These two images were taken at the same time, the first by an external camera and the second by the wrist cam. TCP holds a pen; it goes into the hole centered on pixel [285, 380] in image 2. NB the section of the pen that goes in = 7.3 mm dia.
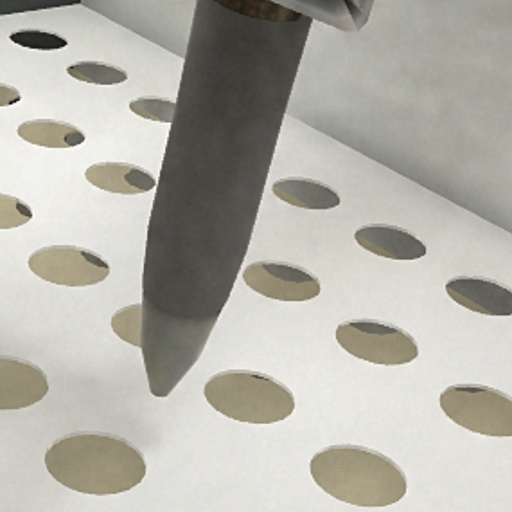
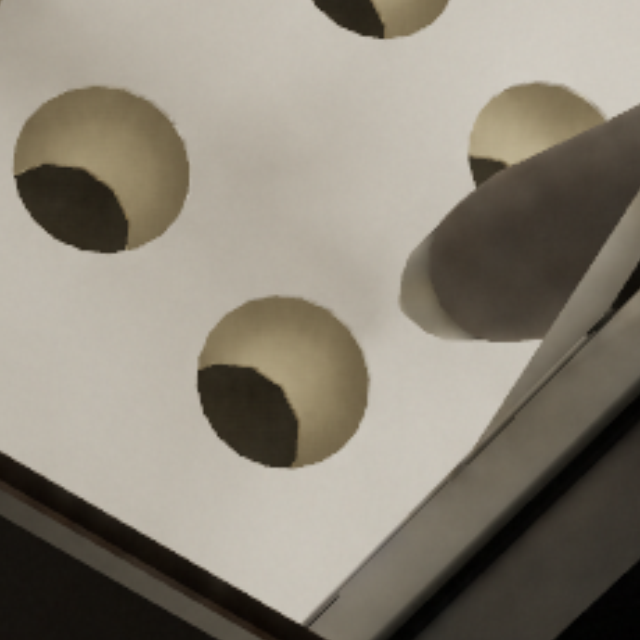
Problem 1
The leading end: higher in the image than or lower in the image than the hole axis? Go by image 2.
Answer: Higher

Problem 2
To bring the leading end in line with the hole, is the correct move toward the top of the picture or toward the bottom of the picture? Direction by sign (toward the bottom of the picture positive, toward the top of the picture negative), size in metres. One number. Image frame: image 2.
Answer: 0.004

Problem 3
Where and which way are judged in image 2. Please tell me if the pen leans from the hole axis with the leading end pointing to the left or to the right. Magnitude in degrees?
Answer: 3.6 degrees left

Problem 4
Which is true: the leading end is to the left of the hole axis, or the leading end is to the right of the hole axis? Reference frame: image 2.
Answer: Right

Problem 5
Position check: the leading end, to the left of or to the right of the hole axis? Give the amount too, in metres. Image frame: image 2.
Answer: 0.006 m right

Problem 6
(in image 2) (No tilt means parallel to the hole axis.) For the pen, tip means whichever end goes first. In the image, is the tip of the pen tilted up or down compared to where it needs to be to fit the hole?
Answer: up

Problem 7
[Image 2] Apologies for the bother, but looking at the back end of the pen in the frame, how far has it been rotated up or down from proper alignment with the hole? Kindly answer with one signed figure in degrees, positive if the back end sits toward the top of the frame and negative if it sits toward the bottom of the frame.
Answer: -7.0°

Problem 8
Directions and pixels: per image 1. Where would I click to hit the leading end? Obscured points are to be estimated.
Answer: (159, 390)

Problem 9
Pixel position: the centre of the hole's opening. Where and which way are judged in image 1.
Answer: (95, 462)

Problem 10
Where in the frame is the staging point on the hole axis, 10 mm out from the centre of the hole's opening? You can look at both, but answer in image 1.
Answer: (105, 391)

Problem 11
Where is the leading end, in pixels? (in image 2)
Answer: (415, 301)

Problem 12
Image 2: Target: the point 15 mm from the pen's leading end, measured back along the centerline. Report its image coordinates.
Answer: (501, 265)

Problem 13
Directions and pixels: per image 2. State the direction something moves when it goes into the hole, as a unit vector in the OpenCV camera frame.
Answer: [-0.44, 0.40, 0.80]

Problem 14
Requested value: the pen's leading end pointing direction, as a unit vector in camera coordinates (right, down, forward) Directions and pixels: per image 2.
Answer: [-0.49, 0.28, 0.83]

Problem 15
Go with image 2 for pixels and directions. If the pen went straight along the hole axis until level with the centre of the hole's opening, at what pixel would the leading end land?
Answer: (376, 337)

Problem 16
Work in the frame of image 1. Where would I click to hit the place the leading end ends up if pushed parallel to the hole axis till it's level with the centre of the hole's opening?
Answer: (149, 451)
